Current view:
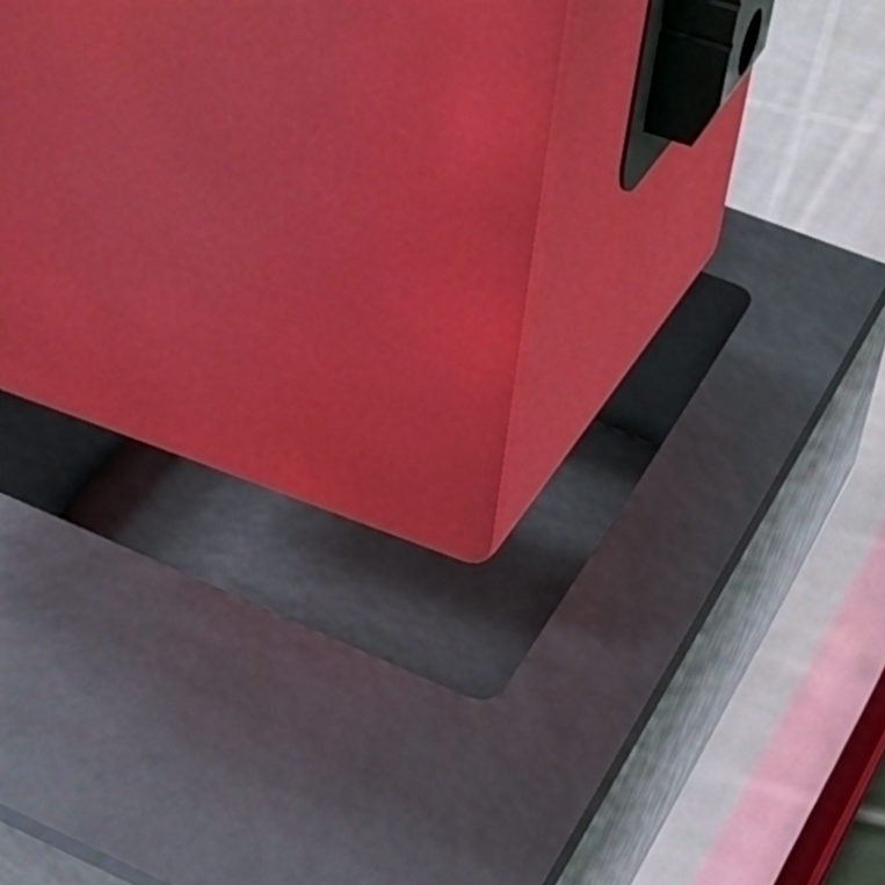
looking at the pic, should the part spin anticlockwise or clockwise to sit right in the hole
clockwise
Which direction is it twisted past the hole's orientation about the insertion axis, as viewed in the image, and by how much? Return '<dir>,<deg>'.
counterclockwise,3
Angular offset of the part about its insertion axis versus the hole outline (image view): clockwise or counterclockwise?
counterclockwise
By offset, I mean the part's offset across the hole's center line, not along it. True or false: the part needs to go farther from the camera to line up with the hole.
True
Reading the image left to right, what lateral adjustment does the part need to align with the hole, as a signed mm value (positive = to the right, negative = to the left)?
+2.9 mm
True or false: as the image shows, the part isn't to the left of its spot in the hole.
False
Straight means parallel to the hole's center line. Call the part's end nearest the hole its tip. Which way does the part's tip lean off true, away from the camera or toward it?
Toward
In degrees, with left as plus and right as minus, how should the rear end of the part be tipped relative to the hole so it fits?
+5°
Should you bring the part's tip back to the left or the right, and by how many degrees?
The right, 5°
